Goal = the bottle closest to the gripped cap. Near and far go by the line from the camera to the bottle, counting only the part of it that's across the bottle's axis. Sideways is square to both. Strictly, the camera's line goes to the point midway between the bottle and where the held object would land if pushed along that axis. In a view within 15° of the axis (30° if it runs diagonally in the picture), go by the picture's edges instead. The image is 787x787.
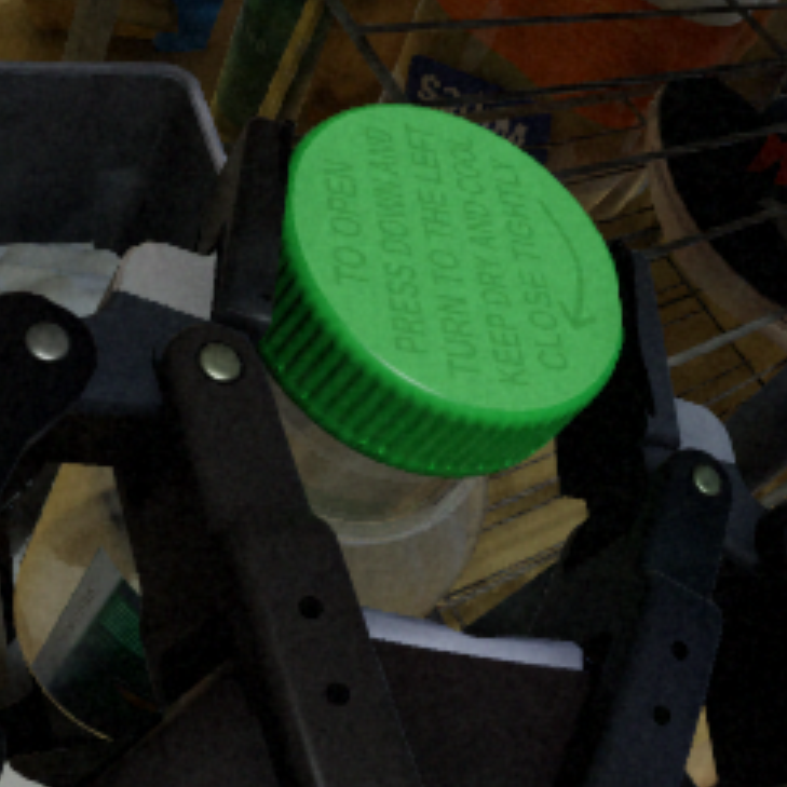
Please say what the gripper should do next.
Tilt the gripped cap's top 4 deg left, pivoting on its lower end. Move the gripped cap 2.1 mm closer to the camera. Then guide it straight on.
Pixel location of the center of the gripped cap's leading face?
[413, 307]
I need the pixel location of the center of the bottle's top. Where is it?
[382, 342]
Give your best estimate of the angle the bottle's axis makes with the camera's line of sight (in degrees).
42
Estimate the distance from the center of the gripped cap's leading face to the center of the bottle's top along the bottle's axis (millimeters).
8.3
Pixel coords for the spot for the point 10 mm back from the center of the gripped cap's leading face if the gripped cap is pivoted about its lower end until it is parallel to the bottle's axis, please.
[440, 269]
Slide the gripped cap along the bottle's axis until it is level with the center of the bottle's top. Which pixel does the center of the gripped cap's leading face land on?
[392, 336]
